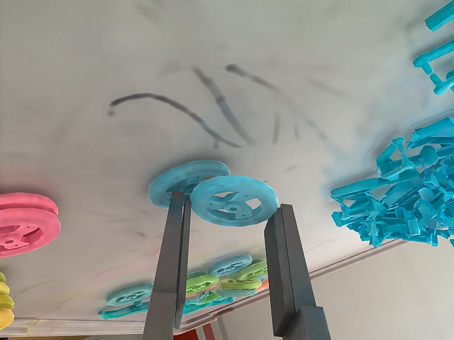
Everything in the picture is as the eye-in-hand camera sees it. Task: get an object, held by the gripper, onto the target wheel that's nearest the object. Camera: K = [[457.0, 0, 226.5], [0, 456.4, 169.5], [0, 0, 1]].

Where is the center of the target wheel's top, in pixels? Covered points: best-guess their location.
(191, 191)
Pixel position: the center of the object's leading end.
(234, 196)
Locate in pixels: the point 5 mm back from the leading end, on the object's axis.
(233, 209)
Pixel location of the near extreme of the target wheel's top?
(184, 175)
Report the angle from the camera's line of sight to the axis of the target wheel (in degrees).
67.5
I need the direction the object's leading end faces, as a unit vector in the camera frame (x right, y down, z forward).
[0.04, -0.83, 0.56]
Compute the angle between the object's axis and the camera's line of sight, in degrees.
59.3
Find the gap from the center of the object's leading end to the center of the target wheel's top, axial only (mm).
7
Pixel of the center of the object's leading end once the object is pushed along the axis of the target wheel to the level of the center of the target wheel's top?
(227, 178)
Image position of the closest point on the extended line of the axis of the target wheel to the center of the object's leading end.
(197, 210)
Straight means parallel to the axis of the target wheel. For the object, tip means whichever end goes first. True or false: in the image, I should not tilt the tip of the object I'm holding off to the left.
False
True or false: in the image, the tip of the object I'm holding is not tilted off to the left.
True
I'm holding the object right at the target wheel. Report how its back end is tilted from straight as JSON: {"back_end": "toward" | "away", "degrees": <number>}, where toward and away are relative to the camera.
{"back_end": "toward", "degrees": 11.5}
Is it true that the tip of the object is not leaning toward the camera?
Yes
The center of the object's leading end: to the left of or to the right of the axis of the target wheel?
right
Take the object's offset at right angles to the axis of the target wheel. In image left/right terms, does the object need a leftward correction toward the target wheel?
Yes
